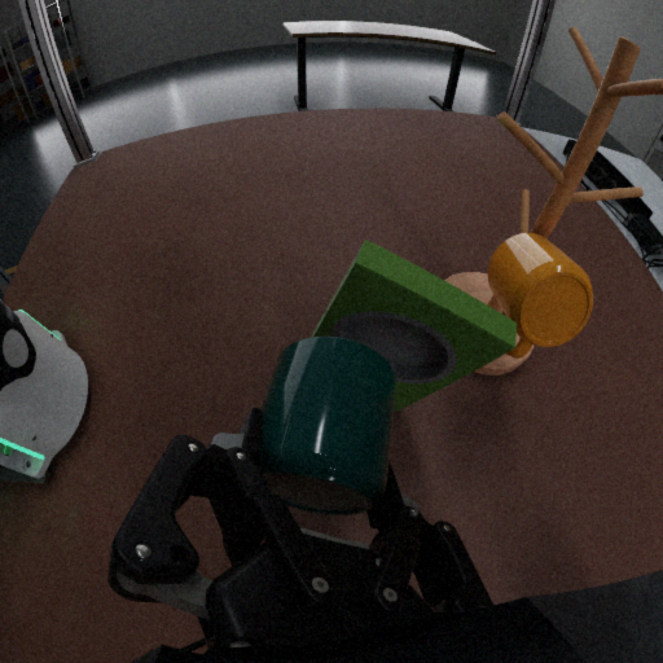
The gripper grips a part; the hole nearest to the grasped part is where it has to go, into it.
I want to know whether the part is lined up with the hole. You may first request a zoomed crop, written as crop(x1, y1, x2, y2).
crop(160, 190, 550, 580)
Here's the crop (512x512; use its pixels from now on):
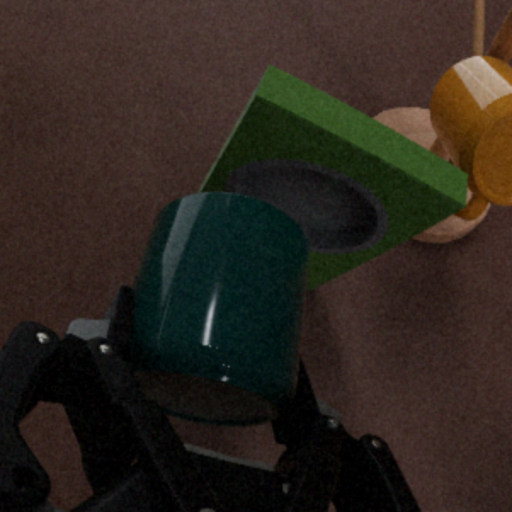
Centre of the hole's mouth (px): x=304, y=212
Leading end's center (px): x=229, y=247
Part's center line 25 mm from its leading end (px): x=219, y=293
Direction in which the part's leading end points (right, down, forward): [0.17, -0.69, 0.70]
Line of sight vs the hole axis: 60°
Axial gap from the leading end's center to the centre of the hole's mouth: 37 mm
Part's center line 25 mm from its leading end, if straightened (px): x=210, y=297
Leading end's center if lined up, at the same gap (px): x=285, y=278
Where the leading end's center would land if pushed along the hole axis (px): x=254, y=181
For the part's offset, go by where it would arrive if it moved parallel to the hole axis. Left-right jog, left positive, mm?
-29 mm
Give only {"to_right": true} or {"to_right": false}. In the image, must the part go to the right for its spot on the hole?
{"to_right": true}
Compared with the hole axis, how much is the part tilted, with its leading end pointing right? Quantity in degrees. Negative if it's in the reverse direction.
-8
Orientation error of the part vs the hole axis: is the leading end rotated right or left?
Left
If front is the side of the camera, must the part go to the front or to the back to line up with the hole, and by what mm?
To the back, 14 mm.
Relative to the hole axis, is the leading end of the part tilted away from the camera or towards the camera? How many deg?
14° away
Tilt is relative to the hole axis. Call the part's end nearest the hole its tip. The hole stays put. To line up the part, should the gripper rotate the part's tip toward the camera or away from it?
Rotate the tip 14° toward the camera.
